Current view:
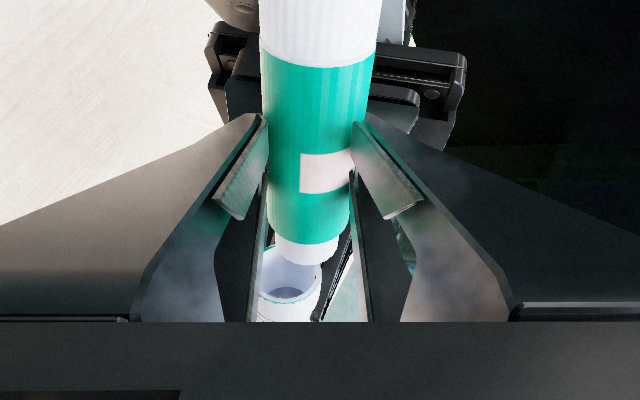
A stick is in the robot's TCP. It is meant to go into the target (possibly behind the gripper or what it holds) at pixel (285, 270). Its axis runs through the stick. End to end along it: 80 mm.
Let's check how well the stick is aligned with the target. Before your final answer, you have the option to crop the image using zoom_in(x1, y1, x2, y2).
zoom_in(130, 40, 490, 400)
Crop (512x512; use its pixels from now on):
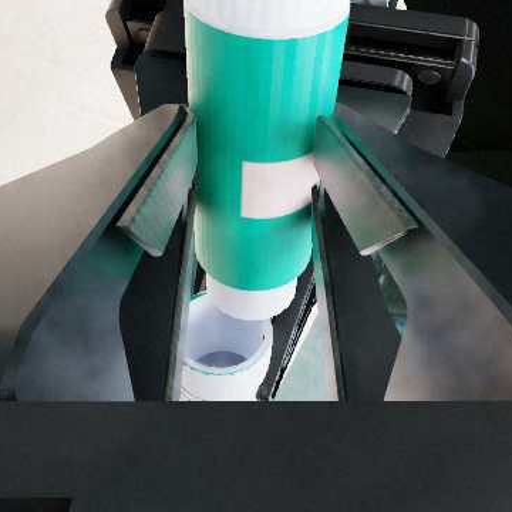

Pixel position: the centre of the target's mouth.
[220, 328]

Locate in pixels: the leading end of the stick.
[251, 283]

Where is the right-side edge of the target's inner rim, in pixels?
[265, 328]

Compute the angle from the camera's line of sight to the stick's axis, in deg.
39 deg

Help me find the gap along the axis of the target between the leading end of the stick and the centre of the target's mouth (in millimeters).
14.8 mm

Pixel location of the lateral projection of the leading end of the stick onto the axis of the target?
[220, 290]

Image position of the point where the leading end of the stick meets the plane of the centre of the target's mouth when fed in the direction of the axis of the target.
[249, 321]

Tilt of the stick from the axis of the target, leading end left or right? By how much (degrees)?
0 deg

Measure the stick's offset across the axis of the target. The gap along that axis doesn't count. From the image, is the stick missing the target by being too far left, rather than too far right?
No

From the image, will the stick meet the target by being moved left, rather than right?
Yes

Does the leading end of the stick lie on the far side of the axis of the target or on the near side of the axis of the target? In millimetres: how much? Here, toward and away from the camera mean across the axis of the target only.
far side, 2.0 mm

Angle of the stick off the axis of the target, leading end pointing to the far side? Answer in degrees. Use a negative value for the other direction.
-1

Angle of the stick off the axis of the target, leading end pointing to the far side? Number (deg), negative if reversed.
-1

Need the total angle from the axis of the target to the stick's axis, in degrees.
1 deg
